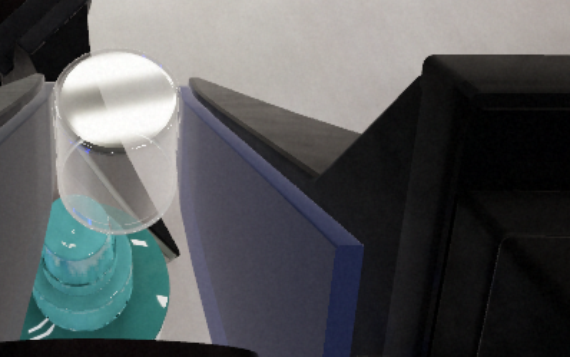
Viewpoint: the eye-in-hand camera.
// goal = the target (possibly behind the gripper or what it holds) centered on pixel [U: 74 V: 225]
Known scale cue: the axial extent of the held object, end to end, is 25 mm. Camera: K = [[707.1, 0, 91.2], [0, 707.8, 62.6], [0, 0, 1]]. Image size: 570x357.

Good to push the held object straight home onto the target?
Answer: Not yet. Swing the held object's top 6.5° toward the camera, pivoting on its leading end. Move the held object 8.8 mm left and 2.0 mm away from the camera. Then guide it straight on.
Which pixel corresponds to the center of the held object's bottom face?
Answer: (116, 179)
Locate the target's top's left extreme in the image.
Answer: (39, 229)
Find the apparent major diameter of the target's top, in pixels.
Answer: 70 px
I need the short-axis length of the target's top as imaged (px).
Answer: 67 px
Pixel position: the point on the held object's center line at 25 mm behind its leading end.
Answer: (116, 96)
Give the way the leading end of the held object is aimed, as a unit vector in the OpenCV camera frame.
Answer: [0.03, 0.61, 0.79]
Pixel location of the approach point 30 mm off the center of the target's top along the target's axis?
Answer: (64, 170)
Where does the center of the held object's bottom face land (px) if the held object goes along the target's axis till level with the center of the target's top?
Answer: (117, 231)
